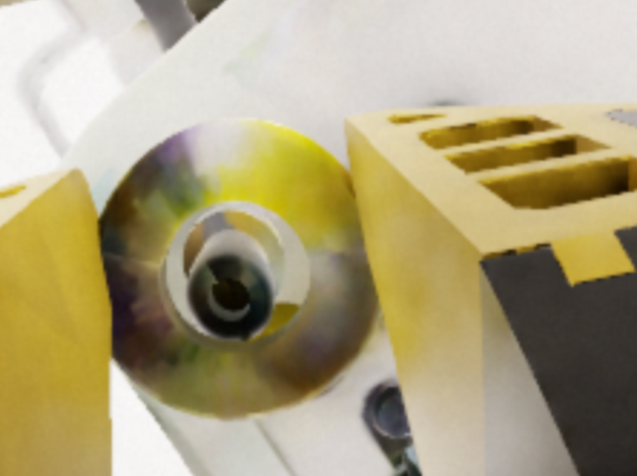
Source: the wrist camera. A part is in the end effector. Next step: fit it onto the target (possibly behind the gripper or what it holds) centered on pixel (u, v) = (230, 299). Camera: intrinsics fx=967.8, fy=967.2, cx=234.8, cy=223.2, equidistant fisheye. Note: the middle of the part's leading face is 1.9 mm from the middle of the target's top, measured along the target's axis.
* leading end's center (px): (234, 268)
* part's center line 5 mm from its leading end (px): (231, 277)
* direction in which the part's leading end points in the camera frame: [0.05, -0.16, 0.99]
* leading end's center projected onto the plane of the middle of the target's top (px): (234, 265)
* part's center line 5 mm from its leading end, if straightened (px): (233, 276)
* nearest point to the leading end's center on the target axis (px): (229, 303)
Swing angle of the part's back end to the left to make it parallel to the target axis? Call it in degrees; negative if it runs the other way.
-1
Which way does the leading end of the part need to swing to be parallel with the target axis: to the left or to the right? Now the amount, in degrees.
1° left
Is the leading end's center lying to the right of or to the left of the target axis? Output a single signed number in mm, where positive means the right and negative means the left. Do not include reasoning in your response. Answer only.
+1
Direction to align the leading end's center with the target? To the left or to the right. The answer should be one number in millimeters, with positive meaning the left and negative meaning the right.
+1
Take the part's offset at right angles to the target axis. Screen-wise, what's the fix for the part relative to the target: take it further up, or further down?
Take it further down on the screen.
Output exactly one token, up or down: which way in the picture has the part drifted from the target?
up
